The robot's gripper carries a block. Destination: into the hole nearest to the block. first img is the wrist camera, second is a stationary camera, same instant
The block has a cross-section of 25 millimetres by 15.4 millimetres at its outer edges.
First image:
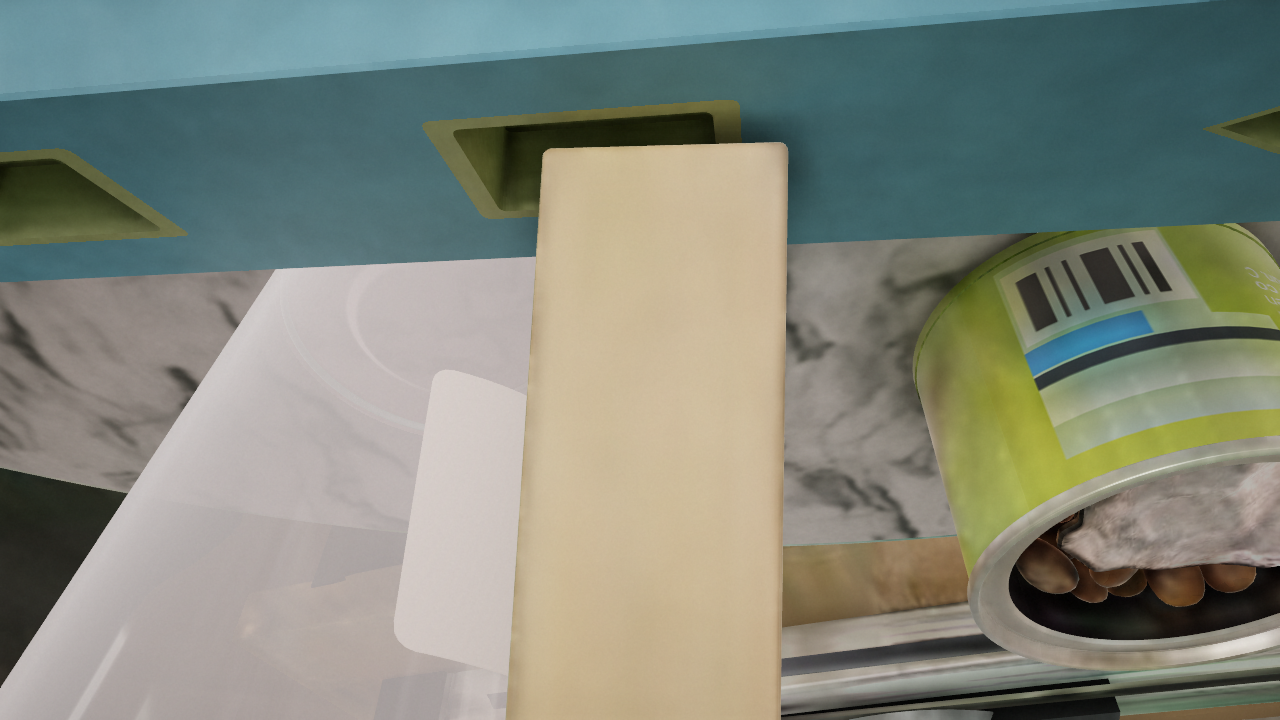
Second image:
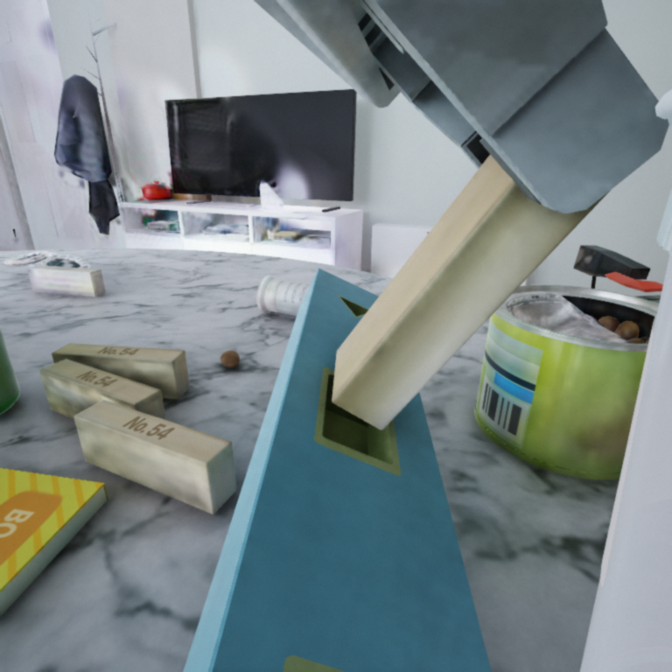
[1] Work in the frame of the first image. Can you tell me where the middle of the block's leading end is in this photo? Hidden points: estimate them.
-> (671, 172)
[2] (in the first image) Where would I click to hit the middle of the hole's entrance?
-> (595, 167)
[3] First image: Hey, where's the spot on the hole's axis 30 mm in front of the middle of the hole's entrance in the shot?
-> (585, 426)
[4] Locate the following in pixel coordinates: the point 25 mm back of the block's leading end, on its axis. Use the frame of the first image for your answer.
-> (662, 400)
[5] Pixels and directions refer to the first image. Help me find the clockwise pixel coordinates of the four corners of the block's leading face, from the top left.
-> (541, 145), (788, 138), (786, 196), (576, 199)
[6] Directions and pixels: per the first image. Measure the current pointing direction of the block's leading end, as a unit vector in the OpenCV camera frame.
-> [0.04, -0.98, 0.17]
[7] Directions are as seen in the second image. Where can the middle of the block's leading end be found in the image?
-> (356, 388)
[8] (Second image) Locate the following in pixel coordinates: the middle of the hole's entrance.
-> (357, 414)
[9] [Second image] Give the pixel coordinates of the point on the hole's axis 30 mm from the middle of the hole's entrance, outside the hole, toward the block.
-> (417, 316)
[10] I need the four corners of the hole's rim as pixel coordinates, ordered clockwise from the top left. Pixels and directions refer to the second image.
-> (328, 373), (385, 397), (393, 465), (322, 436)
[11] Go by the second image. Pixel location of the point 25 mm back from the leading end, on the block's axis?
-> (415, 320)
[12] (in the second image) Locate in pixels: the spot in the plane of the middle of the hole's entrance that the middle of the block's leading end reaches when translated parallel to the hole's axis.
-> (353, 394)
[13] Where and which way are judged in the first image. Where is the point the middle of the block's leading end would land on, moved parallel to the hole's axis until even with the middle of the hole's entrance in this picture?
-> (671, 156)
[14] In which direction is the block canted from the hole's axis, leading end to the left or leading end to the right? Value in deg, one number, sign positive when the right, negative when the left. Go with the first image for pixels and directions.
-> 1
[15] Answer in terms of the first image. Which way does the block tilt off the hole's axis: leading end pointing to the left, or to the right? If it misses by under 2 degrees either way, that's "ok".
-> ok
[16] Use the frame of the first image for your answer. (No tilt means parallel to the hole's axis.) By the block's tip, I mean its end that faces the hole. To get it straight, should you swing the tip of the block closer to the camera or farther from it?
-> farther
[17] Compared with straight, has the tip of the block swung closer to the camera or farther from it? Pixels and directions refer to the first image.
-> closer
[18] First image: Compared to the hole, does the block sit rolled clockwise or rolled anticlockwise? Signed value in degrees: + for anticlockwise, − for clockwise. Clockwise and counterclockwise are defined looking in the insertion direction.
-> 1
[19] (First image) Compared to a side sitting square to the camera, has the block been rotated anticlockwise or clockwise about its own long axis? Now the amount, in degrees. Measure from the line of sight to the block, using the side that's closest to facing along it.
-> 8 degrees anticlockwise
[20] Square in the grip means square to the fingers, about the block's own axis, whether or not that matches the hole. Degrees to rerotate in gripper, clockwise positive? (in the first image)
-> +9°
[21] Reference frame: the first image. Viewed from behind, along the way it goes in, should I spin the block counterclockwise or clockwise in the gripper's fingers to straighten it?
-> clockwise
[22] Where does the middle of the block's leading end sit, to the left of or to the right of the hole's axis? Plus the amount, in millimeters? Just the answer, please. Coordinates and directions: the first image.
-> 8.4 mm right
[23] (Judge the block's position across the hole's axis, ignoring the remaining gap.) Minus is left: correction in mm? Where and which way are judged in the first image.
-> -8.4 mm
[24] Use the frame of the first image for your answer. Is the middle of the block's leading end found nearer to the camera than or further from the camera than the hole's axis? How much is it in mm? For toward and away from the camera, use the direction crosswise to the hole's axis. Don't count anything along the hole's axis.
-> 2.5 mm nearer
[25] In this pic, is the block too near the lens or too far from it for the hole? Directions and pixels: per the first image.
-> Too near
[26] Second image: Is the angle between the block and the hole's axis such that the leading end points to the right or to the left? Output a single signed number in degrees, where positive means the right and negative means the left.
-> -9
